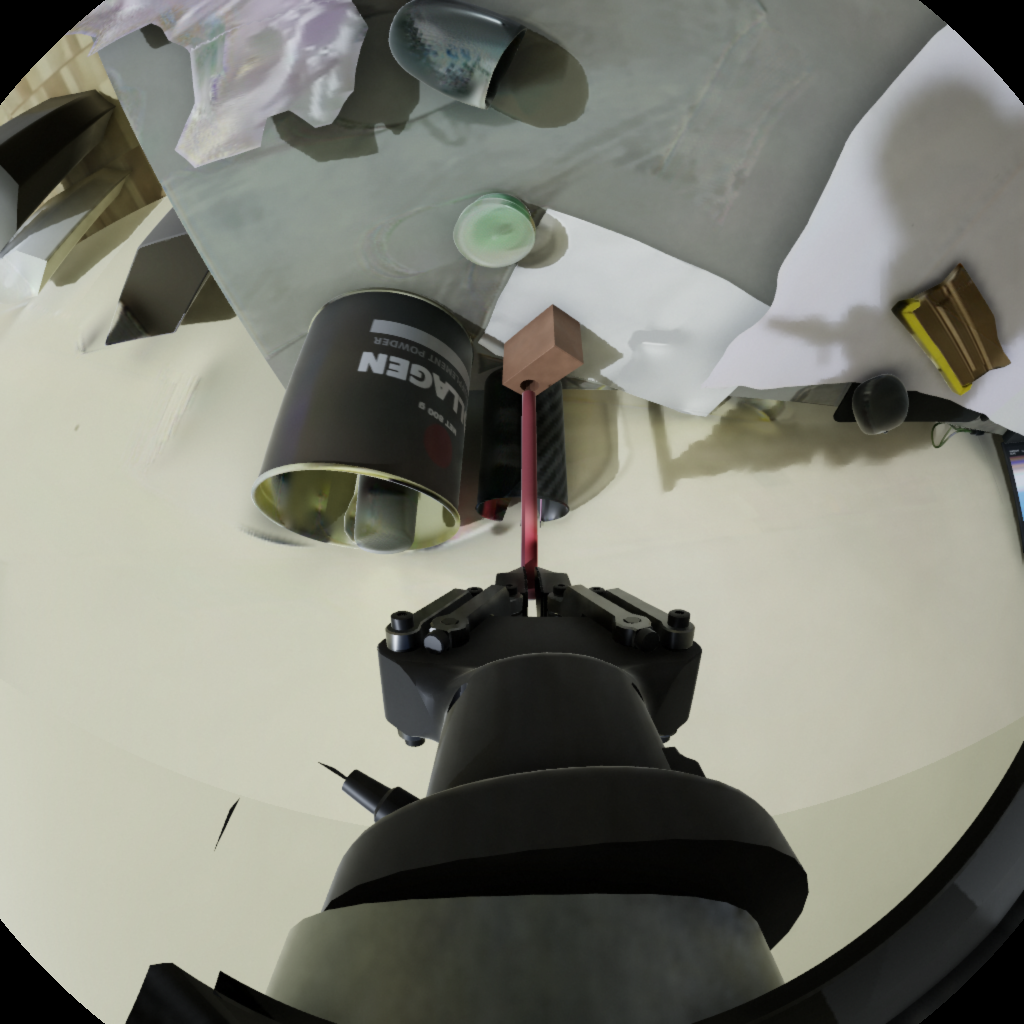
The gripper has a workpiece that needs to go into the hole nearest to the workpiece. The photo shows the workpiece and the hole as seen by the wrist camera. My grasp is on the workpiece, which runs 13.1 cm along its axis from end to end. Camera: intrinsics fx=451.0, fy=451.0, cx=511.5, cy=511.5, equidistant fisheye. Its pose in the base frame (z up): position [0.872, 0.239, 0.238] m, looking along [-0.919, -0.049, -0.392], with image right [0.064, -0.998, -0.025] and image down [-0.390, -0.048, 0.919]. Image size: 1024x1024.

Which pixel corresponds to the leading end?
x=528, y=393
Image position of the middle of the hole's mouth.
x=529, y=385
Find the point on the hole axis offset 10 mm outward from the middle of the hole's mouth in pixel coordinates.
x=529, y=397
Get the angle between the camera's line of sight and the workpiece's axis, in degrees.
51 degrees
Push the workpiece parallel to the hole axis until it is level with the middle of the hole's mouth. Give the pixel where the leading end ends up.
x=528, y=373
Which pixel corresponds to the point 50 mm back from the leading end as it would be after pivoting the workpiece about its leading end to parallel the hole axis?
x=528, y=461
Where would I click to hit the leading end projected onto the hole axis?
x=529, y=405
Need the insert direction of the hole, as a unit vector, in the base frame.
[0.00, 0.00, -1.00]
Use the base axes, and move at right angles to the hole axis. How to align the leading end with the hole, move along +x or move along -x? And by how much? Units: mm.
-x, 13 mm
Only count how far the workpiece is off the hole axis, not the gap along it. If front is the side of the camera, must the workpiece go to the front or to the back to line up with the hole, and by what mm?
To the back, 13 mm.
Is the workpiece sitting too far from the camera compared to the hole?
No
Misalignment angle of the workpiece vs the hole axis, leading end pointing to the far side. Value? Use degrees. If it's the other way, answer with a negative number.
1
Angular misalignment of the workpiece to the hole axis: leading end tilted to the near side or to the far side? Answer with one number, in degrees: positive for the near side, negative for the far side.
-1
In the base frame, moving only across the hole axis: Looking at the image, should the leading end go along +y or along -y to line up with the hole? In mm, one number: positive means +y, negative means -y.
-2
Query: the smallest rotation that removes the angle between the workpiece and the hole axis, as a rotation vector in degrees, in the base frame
[-1, -1, 0]
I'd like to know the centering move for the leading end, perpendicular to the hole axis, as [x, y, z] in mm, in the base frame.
[-13.2, -1.7, 0.0]
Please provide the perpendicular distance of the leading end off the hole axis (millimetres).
13 mm
